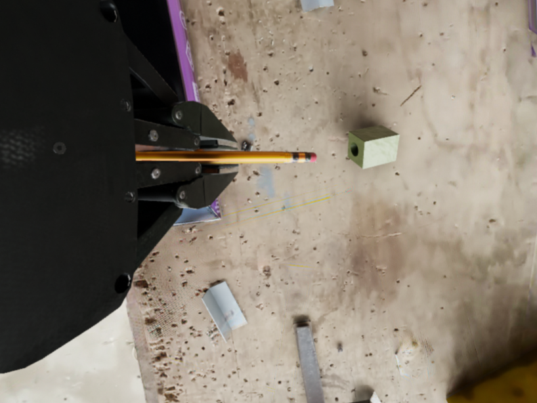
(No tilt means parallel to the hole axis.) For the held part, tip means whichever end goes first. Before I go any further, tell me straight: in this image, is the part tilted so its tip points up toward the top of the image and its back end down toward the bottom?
No
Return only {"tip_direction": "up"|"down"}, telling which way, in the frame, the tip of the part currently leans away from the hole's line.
{"tip_direction": "down"}
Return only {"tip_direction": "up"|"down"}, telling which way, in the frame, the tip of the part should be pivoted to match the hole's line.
{"tip_direction": "up"}
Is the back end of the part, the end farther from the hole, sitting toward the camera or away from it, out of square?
Toward the camera
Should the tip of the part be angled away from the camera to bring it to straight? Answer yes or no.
no
